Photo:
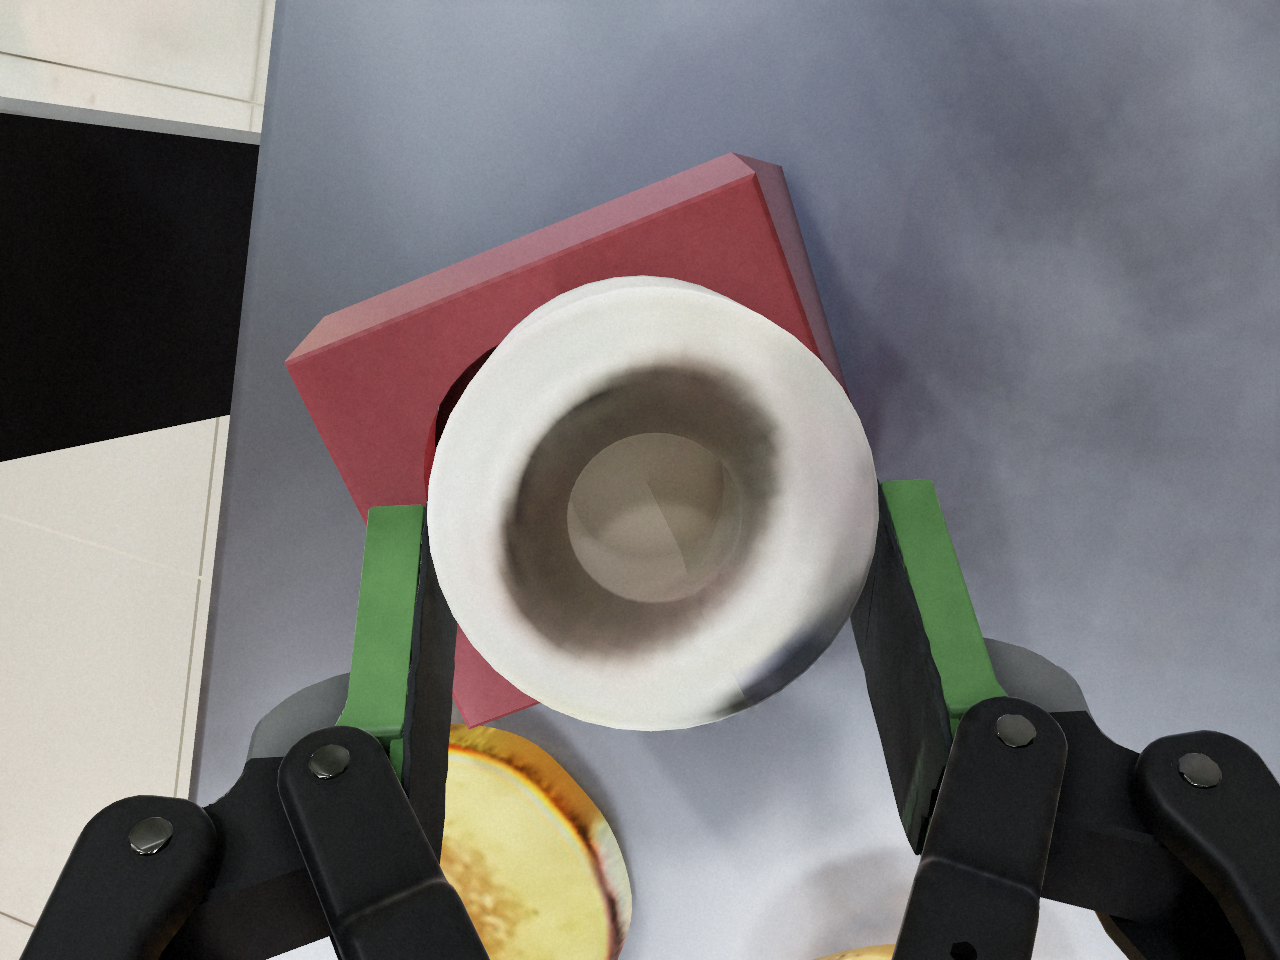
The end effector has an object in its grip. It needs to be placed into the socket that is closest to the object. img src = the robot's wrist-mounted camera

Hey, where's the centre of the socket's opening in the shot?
(581, 476)

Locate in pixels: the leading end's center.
(640, 455)

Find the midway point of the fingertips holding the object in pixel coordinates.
(649, 530)

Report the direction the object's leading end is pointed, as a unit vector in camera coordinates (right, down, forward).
[-0.04, -0.19, 0.98]

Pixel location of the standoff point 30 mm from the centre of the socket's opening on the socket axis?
(581, 533)

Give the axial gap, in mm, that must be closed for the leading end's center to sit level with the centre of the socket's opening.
38.4 mm

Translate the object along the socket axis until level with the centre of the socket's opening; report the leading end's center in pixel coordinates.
(632, 391)

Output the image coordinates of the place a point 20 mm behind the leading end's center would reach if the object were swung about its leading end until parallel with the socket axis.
(646, 497)

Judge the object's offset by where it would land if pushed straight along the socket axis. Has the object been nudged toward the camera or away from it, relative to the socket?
Toward it

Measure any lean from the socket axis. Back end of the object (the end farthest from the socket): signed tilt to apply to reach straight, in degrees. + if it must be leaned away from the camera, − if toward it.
8°

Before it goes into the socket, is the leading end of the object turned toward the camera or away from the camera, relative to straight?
away
